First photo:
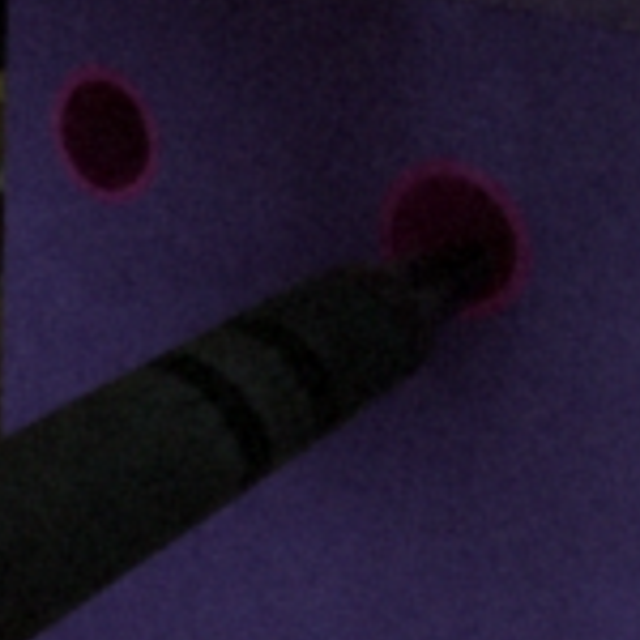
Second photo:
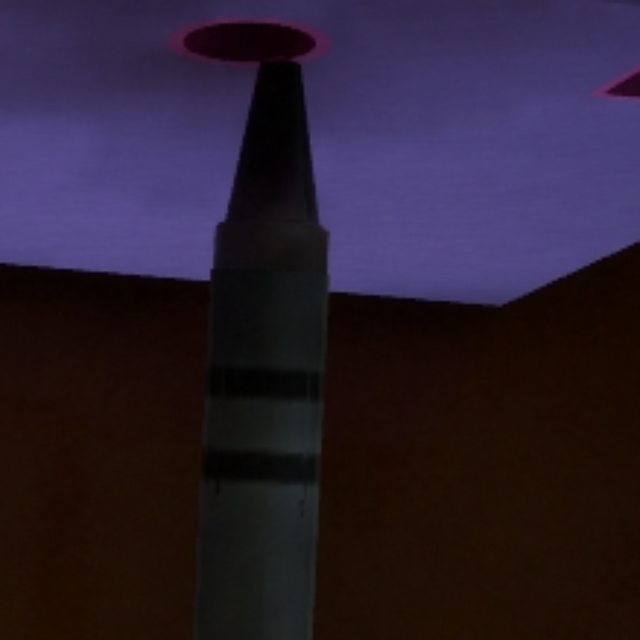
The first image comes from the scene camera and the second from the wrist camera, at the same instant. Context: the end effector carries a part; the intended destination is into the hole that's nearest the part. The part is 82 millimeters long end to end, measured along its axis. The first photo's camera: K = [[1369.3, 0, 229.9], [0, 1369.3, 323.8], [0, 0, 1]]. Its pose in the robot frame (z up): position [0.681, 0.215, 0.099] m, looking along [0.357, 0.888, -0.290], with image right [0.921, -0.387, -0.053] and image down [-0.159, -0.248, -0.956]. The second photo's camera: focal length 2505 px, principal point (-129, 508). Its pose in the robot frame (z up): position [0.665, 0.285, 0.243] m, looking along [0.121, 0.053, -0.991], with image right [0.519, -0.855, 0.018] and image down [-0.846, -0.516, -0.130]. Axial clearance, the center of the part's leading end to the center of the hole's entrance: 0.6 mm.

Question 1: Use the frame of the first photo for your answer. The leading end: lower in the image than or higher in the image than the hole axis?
lower
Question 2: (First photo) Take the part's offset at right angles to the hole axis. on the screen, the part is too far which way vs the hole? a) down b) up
a
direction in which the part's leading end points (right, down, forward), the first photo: [0.62, -0.34, 0.70]
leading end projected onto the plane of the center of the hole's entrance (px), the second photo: (280, 47)
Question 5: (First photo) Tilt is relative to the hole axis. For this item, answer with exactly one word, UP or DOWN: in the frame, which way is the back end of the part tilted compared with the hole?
DOWN
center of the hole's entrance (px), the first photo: (451, 243)
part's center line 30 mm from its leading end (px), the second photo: (259, 491)
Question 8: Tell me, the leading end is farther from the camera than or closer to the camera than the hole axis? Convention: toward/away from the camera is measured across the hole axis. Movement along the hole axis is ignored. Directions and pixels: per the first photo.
closer
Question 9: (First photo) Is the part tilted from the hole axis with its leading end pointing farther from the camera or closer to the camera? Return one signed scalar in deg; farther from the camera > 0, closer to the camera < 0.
-3
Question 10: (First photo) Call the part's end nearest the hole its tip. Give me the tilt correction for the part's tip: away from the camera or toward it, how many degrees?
Away from the camera, 3°
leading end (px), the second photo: (280, 55)
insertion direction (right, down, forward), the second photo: [0.04, -0.99, 0.13]
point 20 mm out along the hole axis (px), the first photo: (264, 323)
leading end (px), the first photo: (479, 259)
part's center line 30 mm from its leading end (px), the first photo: (167, 453)
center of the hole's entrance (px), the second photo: (249, 43)
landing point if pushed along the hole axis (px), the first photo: (483, 257)
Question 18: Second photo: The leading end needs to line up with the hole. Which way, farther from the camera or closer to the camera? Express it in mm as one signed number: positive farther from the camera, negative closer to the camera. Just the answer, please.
-1.0
